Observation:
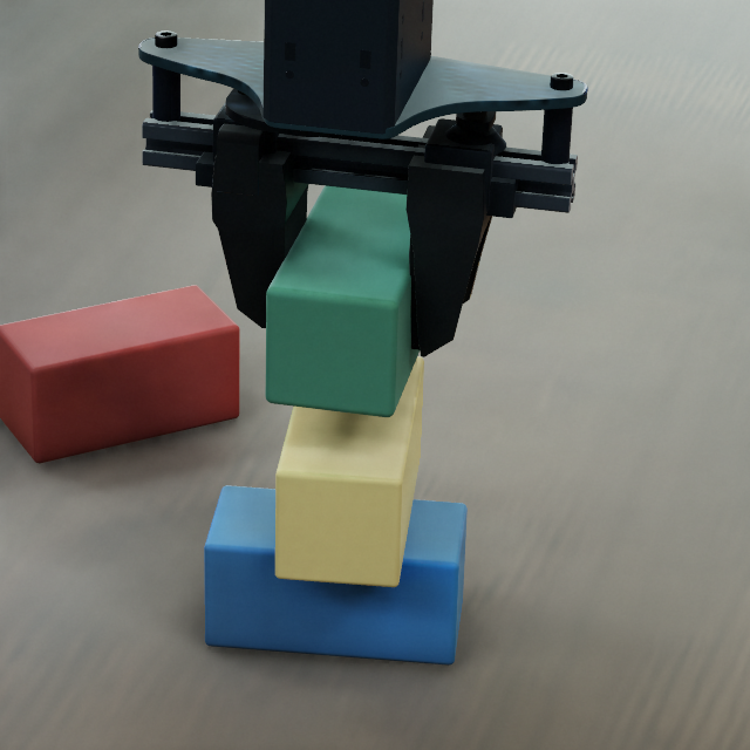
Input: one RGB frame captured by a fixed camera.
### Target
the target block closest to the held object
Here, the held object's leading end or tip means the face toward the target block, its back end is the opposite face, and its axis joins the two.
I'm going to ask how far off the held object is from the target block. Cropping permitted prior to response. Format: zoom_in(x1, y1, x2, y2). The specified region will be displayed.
zoom_in(170, 140, 550, 520)
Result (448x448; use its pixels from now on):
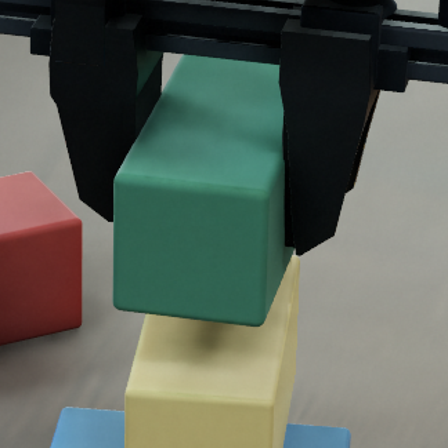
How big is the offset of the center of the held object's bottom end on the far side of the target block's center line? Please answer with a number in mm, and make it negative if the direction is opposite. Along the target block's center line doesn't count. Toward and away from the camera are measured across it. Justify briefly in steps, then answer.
Leading end at x=219, y=251, target block at x=216, y=319
Gap along the axis ≈ 12.7 mm
Pushed straight on, it lands at x=217, y=306
Its miss has a component of 13.6 px further from the camera
Scale that way ≈ 2.4 px/mm
Offset = 13.6 / 2.4 = 5.7 mm
Answer: 5.7
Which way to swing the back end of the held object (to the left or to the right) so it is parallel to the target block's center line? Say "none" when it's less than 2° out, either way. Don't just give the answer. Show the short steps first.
Leading end at x=219, y=251
20 mm back along its center line: x=221, y=162
If it were straight, that would be at x=221, y=162
The difference has a component of 0.4 px to the right
At about 5.05 px/mm, that's 0.4 / 5.05 = 0.1 mm
Its back end leans asin(0.1 / 20) = 0° that way
Answer: none
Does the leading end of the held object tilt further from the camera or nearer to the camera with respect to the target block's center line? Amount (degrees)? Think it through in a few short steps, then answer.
Leading end at x=219, y=251
20 mm back along its center line: x=221, y=162
If it were straight, that would be at x=221, y=162
The difference has a component of 0.4 px further from the camera
At about 2.24 px/mm, that's 0.4 / 2.24 = 0.2 mm
Its back end leans asin(0.2 / 20) = 1° that way, so its leading end points nearer to the camera
Answer: 1° nearer
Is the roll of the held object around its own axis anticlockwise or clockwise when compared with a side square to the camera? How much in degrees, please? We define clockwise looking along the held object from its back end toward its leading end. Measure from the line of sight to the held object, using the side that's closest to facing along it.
11° clockwise
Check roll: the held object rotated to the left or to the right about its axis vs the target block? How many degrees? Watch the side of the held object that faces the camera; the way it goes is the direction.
6° left
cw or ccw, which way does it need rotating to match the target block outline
ccw
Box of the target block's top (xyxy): [122, 243, 301, 403]
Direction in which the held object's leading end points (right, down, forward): [-0.03, 0.88, 0.47]
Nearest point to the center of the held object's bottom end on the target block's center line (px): x=217, y=264
